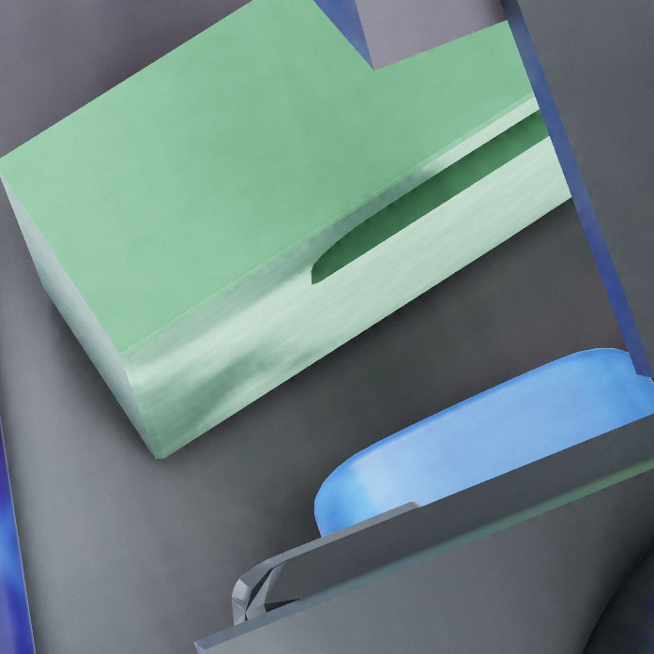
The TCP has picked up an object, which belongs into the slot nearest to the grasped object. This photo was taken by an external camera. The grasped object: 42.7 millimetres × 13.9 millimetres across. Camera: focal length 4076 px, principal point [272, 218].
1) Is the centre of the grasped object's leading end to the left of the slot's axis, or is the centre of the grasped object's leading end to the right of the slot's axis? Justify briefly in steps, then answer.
Leading end at [470, 423], slot at [462, 174]
Gap along the axis ≈ 27.9 mm
Pushed straight in, it lands at [340, 231]
Its miss has a component of 133.3 px to the left
Scale that way ≈ 8.34 px/mm
Offset = 133.3 / 8.34 = 16.0 mm
So: left

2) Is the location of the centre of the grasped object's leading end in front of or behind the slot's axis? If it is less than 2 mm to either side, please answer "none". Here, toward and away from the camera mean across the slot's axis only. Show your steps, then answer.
Leading end at [470, 423], slot at [462, 174]
Gap along the axis ≈ 27.9 mm
Pushed straight in, it lands at [340, 231]
Its miss has a component of 22.2 px toward the viewer
Scale that way ≈ 1.88 px/mm
Offset = 22.2 / 1.88 = 11.8 mm
So: in front

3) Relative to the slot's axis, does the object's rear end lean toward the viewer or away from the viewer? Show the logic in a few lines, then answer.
If it were straight, the object would be seen about 80° from end-on
It's seen about 54° from end-on
Its rear end leans 80 - 54 = 26° toward the viewer, so its leading end points away from the viewer
So: toward

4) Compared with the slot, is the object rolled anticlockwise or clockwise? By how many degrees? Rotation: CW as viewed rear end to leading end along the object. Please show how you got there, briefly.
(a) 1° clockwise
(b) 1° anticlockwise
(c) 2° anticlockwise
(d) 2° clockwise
Across its leading end, its midline runs from [309, 497] to [629, 349]
Matched to the slot, that would run from [310, 501] to [628, 345]
So it's rolled about 2° clockwise
So: d

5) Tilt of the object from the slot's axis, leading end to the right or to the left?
right

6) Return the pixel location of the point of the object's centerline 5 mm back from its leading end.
[487, 453]

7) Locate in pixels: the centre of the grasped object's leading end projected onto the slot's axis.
[591, 361]

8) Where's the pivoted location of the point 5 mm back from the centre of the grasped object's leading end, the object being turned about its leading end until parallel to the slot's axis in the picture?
[493, 458]
